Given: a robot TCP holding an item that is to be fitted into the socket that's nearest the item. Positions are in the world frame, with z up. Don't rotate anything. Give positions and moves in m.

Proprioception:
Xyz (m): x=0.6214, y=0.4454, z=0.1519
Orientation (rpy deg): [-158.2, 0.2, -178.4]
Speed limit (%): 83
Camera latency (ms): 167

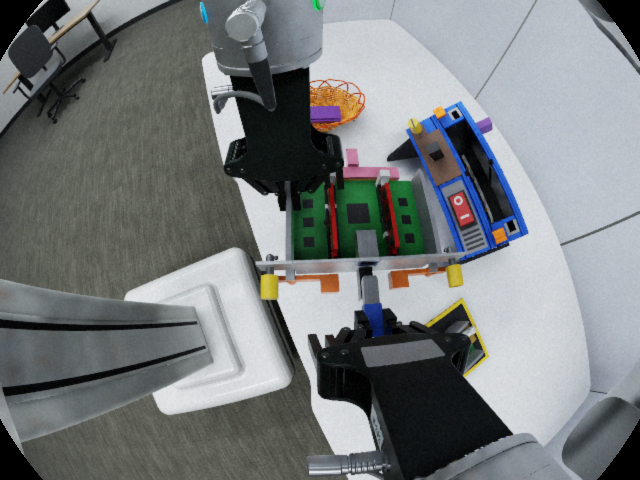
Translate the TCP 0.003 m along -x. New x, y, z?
x=0.6184, y=0.4454, z=0.1519
